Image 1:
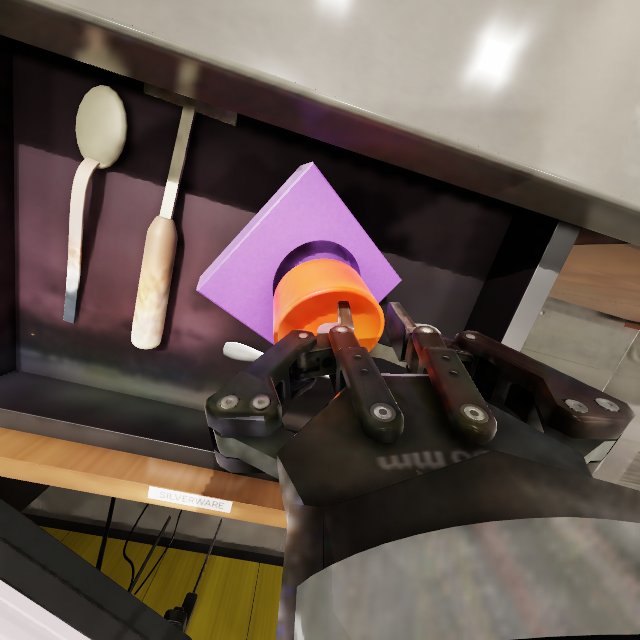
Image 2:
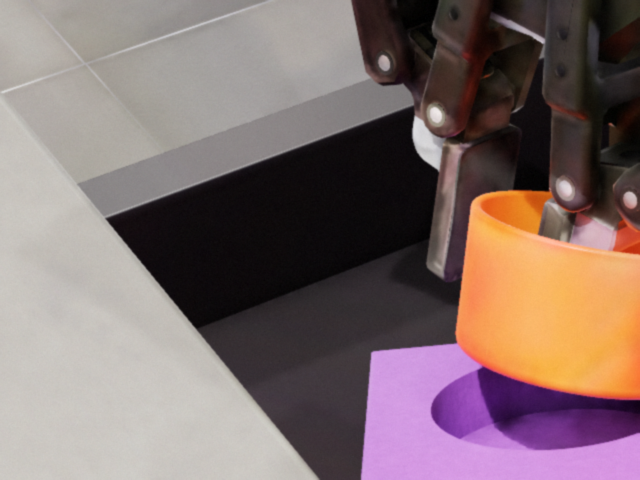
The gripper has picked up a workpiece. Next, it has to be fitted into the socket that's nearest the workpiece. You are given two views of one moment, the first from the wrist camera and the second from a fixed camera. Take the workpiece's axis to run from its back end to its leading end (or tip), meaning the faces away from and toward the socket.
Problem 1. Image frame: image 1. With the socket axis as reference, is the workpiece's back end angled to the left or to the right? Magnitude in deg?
Left, 7.1 degrees

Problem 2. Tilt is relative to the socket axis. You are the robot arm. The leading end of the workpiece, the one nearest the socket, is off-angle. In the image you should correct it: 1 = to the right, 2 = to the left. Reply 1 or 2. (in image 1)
2
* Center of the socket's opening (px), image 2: (558, 398)
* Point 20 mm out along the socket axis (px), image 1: (329, 298)
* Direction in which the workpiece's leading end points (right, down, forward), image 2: [-0.15, 0.96, 0.23]

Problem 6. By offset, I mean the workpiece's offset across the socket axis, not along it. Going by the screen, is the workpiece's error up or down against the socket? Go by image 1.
The error is down on the screen.

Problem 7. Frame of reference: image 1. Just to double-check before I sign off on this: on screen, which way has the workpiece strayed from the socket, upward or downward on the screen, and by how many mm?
Downward, 4.2 mm
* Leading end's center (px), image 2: (574, 364)
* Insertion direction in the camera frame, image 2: [0.12, 0.94, 0.31]
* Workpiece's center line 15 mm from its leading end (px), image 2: (585, 302)
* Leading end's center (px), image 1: (319, 298)
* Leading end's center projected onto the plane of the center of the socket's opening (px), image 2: (577, 394)
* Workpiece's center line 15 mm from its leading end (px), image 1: (323, 313)
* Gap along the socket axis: 7.6 mm

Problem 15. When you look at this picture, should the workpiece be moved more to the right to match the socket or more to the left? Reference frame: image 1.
right

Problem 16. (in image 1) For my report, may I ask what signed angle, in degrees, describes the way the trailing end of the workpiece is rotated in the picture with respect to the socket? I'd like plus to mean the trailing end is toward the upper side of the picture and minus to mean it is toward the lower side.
-14.3°

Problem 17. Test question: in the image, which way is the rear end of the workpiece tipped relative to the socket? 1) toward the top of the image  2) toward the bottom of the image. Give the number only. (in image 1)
2
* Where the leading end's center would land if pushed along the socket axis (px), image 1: (315, 294)
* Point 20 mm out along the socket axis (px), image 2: (550, 318)
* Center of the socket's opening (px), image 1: (319, 288)
